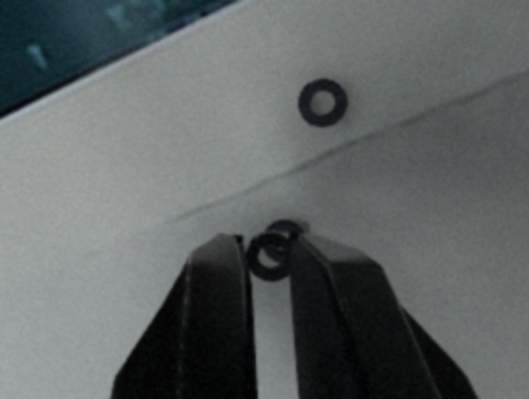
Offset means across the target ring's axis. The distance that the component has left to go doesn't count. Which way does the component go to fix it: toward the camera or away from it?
Away from the camera, 3.5 mm.

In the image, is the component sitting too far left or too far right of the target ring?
Left

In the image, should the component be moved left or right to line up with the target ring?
Right

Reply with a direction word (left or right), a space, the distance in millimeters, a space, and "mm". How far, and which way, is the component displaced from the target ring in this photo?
left 3.0 mm
